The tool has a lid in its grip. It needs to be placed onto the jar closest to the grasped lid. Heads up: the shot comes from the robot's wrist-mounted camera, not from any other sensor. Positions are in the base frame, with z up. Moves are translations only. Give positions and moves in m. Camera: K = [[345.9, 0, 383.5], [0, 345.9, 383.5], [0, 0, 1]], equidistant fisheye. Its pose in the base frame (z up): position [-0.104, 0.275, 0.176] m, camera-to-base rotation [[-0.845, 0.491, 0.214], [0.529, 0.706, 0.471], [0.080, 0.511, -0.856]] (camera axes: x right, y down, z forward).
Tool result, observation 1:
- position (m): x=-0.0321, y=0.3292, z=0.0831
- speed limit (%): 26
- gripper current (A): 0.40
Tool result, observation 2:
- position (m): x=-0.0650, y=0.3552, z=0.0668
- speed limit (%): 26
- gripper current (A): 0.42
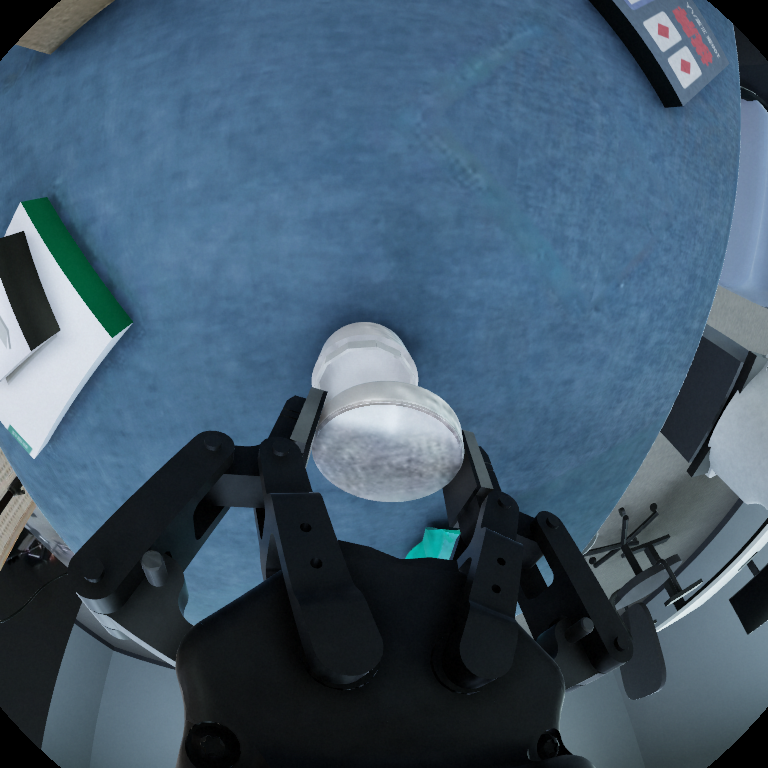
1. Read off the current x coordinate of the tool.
-0.0650 m
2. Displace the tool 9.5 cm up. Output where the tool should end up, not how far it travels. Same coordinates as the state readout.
x=-0.0650, y=0.3552, z=0.1618
